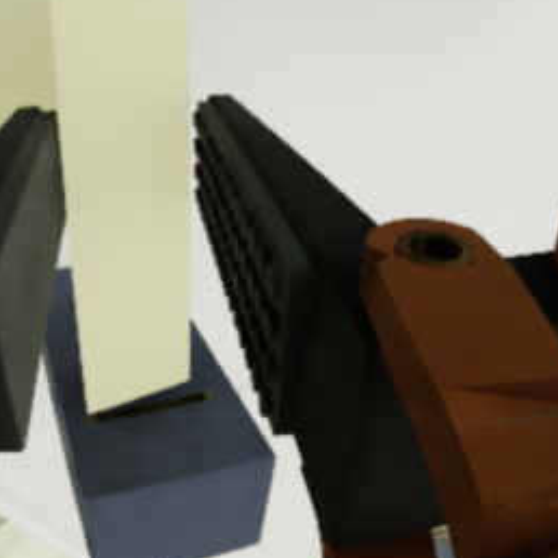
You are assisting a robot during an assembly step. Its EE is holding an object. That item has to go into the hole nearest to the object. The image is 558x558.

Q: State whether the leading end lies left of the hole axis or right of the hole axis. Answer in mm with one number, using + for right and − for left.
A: -2.6

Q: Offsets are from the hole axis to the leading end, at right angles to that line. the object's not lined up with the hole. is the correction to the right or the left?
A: to the right

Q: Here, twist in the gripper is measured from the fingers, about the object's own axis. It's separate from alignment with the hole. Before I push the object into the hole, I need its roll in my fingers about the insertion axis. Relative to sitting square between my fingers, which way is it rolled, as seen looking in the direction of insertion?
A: Counterclockwise

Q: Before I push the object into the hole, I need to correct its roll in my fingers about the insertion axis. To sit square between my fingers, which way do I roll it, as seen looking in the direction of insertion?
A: Clockwise

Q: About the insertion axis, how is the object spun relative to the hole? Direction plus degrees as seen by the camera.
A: CCW 11°

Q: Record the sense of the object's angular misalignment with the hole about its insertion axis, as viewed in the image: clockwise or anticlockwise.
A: anticlockwise

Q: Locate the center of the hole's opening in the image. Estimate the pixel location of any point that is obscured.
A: (151, 407)

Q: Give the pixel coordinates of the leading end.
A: (139, 396)

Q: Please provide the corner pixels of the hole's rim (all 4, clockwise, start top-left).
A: (93, 414), (202, 392), (207, 400), (96, 422)

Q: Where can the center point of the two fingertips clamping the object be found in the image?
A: (127, 160)

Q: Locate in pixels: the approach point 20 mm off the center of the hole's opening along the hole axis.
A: (149, 338)

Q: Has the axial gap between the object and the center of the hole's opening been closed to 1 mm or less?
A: No

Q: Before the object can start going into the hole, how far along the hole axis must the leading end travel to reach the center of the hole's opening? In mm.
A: 3.5 mm

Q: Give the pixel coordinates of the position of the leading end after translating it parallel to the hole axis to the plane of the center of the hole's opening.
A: (139, 407)

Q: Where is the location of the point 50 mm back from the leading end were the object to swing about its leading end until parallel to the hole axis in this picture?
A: (132, 190)
